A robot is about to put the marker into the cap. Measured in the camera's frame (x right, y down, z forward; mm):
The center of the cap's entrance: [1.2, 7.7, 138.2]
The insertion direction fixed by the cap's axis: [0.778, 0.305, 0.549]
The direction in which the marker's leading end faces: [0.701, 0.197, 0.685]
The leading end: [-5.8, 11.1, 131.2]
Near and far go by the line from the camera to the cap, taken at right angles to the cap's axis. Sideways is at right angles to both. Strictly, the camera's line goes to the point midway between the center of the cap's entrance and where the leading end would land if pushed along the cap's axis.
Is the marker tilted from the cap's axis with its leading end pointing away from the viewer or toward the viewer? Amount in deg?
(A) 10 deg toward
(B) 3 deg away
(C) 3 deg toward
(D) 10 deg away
D
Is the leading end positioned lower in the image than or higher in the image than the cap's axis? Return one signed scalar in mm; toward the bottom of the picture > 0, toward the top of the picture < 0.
6
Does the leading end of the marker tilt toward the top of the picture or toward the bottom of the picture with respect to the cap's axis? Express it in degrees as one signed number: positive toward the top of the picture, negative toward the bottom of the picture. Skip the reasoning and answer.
5
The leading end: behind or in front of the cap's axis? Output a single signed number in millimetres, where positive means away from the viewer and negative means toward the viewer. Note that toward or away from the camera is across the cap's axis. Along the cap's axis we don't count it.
-2
